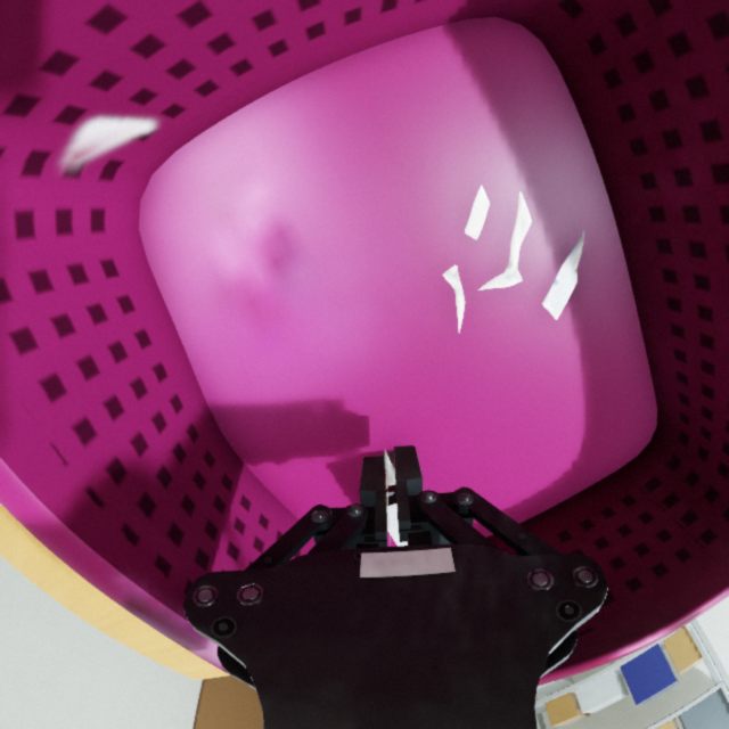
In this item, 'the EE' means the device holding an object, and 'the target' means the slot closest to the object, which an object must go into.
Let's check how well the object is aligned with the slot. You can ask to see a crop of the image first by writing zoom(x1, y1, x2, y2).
zoom(330, 410, 450, 530)
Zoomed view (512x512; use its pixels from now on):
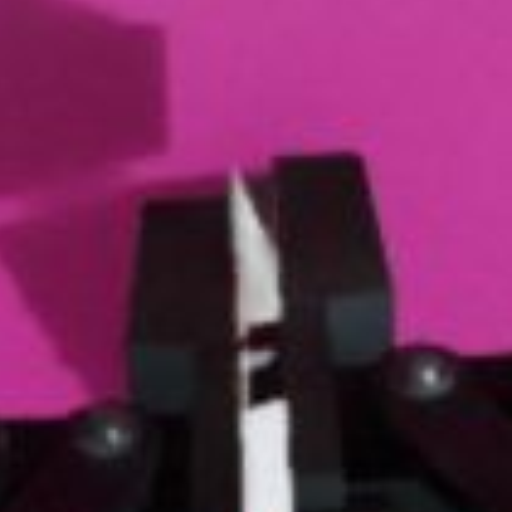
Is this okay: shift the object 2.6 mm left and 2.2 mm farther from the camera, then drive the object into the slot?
Not yet. Tilt the object's rear end 15° left, pivoting on its leading end. Then make that move, and guide it straight in.
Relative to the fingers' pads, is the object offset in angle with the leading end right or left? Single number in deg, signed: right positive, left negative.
4
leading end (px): [261, 322]
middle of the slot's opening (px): [248, 361]
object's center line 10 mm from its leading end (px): [245, 225]
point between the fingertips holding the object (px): [254, 222]
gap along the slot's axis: 5.1 mm
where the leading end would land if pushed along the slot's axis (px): [283, 362]
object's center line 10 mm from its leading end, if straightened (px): [216, 240]
